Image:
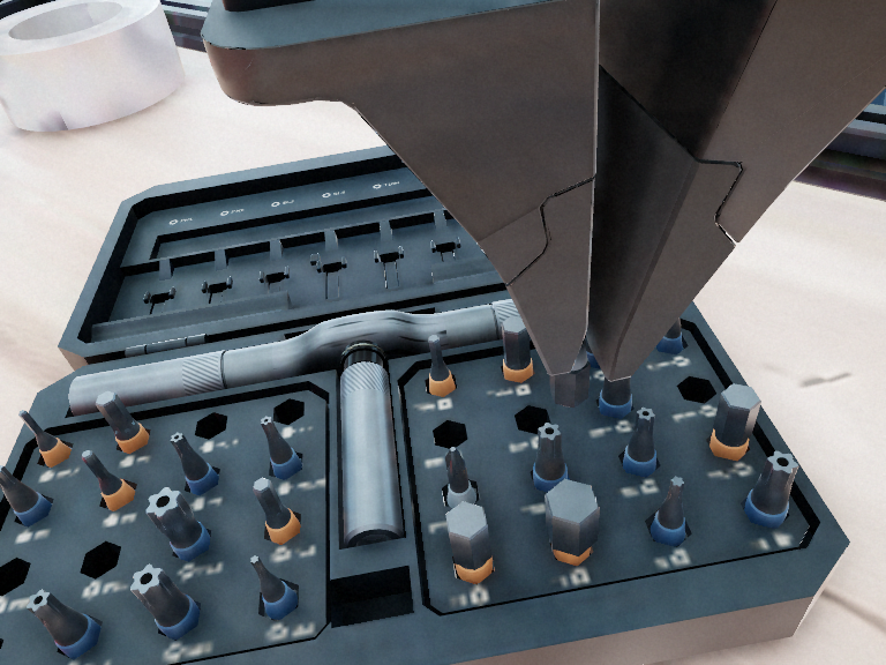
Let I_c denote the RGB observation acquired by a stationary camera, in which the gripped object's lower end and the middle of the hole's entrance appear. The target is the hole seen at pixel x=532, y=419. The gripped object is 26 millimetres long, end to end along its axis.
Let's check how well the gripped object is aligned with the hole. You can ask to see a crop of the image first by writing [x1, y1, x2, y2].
[490, 340, 680, 530]
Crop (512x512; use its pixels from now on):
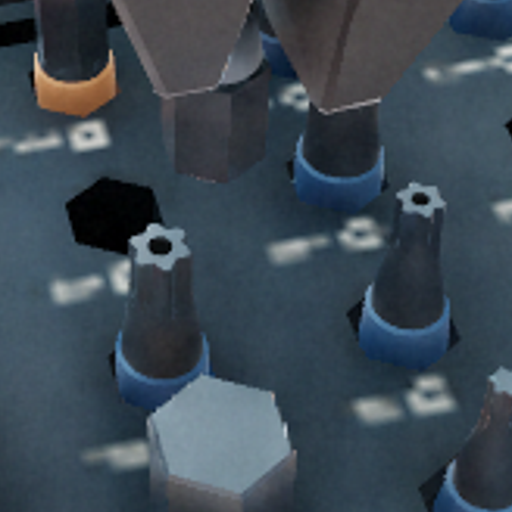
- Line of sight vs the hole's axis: 40 degrees
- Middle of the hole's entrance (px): [115, 214]
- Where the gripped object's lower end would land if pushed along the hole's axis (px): [211, 292]
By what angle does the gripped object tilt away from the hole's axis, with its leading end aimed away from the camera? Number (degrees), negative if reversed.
0
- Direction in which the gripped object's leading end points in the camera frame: [0.10, 0.74, 0.67]
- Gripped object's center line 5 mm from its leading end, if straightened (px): [212, 102]
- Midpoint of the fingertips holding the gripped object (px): [238, 64]
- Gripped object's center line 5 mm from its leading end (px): [213, 101]
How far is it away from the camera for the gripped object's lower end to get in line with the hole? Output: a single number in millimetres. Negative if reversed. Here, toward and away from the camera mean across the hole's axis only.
+7.5
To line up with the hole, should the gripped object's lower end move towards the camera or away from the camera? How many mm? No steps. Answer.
7.5 mm away
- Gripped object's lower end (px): [212, 151]
